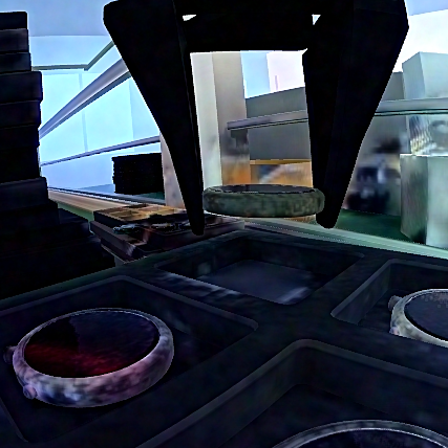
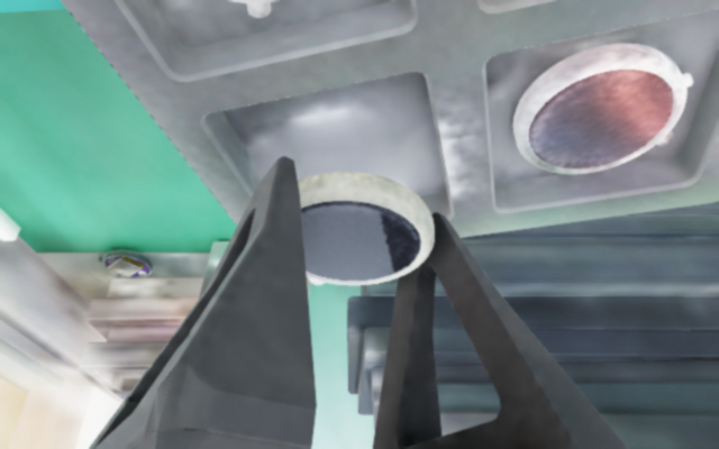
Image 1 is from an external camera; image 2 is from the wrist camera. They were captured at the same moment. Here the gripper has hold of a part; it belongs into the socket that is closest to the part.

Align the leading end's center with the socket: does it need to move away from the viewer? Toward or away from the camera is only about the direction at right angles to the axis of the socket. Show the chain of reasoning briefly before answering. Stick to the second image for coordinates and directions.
The second image: leading end at [349, 221], socket at [341, 175]
The first image: leading end at [262, 210], socket at [261, 260]
Let g be the gap along the axis, d the offset away from the second image's camera, and s the offset to the right in the second image
s ≈ 2.6 mm
In the second image it looks 12.7 mm out along the axis: 0.76 g + 0.65 d - 0.01 s = 12.7
In the first image it looks 0.8 mm across the axis (right is positive): -0.61 d - 0.79 s = 0.8
Solving: g = 20.7 mm, d = -4.7 mm
Answer: Yes

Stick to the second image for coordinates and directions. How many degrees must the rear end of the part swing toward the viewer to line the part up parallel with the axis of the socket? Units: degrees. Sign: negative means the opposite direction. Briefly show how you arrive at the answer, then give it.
If it were straight, the part would be seen about 55° from end-on
It's seen about 54° from end-on
Its rear end leans 55 - 54 = 1° toward the viewer, so its leading end points away from the viewer
Answer: -1

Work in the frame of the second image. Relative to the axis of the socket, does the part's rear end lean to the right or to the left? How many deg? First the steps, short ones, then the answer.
Leading end at [349, 221]
10 mm back along its center line: [348, 252]
If it were straight, that would be at [349, 252]
The difference has a component of 1.6 px to the left
At about 3.8 px/mm, that's 1.6 / 3.8 = 0.4 mm
Its rear end leans asin(0.4 / 10) = 2° that way, so its leading end points to the right
Answer: Left, 2°

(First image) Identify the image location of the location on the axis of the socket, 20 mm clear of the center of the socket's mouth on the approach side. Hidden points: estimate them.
[260, 210]

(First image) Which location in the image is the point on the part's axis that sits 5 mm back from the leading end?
[262, 197]

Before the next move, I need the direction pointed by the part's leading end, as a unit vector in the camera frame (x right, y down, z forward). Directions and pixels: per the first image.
[0.04, 0.97, 0.24]

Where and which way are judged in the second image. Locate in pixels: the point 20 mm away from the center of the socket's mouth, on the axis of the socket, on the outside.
[340, 229]

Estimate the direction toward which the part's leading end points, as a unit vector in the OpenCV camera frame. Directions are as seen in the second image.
[0.04, -0.81, 0.59]

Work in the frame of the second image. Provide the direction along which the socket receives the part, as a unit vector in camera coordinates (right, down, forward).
[0.00, -0.82, 0.57]

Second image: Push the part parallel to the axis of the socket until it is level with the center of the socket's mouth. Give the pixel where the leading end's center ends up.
[350, 165]

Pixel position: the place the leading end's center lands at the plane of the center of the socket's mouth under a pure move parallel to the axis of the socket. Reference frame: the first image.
[263, 264]

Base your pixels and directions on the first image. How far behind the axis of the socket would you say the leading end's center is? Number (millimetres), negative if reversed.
-5.3

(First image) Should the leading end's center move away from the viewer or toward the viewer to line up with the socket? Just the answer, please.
Away

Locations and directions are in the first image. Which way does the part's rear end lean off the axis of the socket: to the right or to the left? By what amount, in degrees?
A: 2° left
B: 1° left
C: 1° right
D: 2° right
D

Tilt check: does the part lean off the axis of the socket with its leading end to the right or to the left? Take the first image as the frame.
Left
